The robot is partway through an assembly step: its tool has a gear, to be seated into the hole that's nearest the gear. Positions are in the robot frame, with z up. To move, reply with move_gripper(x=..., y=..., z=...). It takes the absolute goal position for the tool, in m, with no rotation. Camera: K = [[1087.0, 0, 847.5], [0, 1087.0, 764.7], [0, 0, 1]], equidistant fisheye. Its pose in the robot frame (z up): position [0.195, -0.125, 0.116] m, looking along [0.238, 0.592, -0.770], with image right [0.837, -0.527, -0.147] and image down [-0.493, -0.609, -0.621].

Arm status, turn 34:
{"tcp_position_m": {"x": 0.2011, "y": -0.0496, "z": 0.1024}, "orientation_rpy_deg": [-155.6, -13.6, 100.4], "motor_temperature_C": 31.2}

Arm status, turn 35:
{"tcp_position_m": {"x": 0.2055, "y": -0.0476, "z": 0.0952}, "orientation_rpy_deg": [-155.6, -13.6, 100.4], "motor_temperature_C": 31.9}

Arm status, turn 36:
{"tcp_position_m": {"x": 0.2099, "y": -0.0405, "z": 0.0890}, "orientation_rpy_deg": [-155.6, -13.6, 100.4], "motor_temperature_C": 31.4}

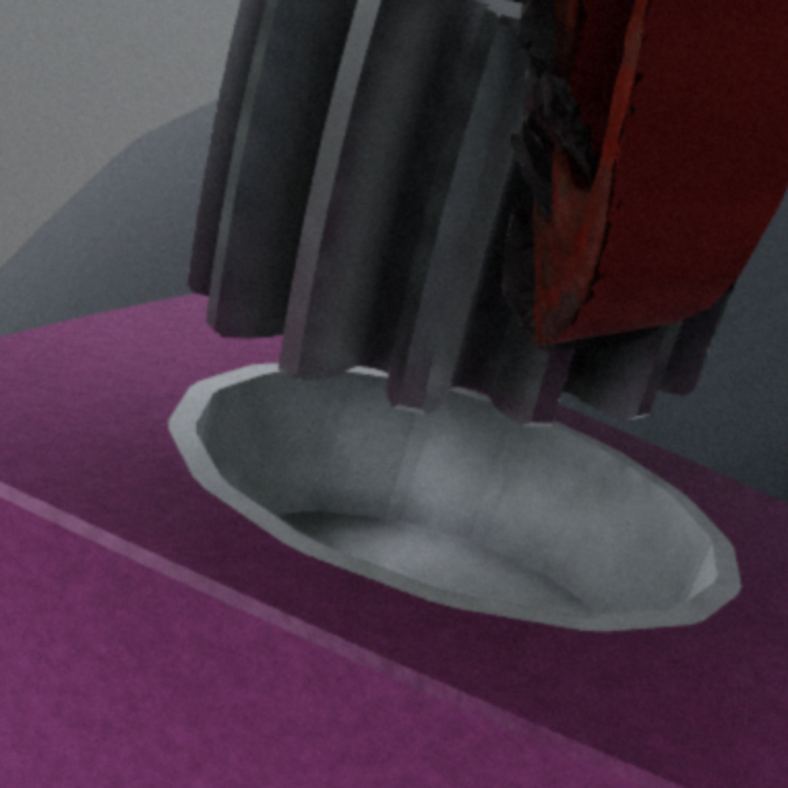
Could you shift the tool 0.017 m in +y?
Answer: move_gripper(x=0.2099, y=-0.0235, z=0.0890)
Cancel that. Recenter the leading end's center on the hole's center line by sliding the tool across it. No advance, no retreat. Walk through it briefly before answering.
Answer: Now at {"x": 0.2099, "y": -0.0405, "z": 0.0890}
Move by {"x": 0.0037, "y": -0.0035, "z": -0.0032}
x: 0.2099 + 0.0037 = 0.2136
y: -0.0405 - 0.0035 = -0.0440
z: 0.0890 - 0.0032 = 0.0858
=> move_gripper(x=0.2136, y=-0.0440, z=0.0858)
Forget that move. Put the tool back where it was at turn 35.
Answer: move_gripper(x=0.2055, y=-0.0476, z=0.0952)
